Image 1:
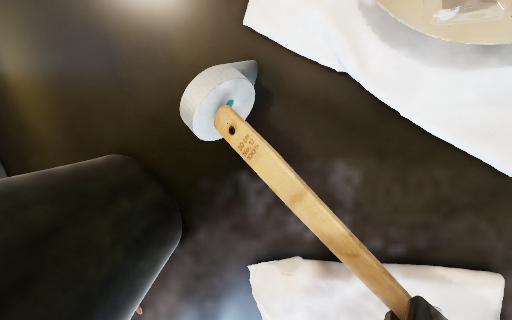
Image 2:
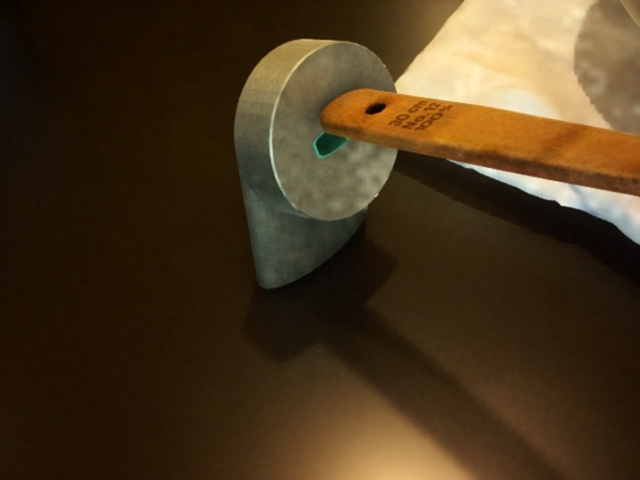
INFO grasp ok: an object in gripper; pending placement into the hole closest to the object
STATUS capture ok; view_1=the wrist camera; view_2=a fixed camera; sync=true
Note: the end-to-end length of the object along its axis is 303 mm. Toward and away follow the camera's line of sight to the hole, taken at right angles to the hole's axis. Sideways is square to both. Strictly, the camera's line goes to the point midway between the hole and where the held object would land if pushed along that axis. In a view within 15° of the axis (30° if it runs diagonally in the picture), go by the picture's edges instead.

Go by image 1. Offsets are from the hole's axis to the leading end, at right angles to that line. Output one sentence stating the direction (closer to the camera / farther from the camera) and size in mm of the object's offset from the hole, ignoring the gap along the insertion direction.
The object is 8.1 mm closer to the camera.

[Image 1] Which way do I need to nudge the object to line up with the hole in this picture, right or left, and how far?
Right, 5.0 mm

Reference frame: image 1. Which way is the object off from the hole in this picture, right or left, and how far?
Left, 5.0 mm

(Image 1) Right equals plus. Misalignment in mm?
-5.0 mm

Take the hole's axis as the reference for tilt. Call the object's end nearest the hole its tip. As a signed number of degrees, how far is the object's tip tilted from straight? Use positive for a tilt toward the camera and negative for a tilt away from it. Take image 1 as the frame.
+1.5°
